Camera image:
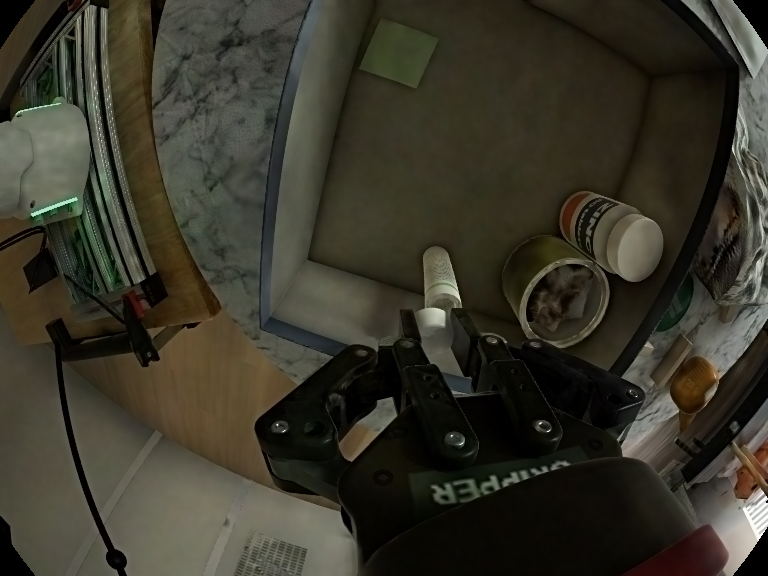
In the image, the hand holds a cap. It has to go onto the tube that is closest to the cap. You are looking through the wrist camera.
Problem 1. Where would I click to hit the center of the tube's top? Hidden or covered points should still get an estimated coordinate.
[443, 309]

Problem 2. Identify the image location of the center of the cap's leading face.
[429, 324]

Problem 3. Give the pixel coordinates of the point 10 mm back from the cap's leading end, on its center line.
[432, 336]

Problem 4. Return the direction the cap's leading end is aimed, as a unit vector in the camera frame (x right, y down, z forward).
[-0.01, -0.56, 0.83]

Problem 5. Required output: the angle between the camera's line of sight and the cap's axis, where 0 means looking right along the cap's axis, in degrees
42°

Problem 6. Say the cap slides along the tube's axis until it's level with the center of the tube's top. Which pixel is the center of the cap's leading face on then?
[428, 305]

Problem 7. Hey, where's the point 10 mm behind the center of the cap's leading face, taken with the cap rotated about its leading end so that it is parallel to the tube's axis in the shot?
[430, 333]

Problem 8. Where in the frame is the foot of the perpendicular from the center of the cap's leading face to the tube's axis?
[446, 328]

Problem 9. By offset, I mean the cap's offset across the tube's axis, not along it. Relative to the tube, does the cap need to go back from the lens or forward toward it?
Back from the lens, 3.9 mm.

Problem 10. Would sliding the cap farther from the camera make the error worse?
No

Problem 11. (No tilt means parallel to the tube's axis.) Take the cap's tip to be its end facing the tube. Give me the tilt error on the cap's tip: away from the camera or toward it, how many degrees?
Toward the camera, 10°

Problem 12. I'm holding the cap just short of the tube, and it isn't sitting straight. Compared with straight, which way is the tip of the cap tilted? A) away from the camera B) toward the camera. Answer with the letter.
B

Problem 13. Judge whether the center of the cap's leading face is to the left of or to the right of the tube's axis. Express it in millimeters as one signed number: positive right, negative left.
-9.2

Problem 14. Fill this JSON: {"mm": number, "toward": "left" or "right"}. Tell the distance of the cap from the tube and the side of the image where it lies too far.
{"mm": 9.2, "toward": "left"}

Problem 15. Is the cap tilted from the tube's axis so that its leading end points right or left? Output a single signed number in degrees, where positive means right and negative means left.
-4
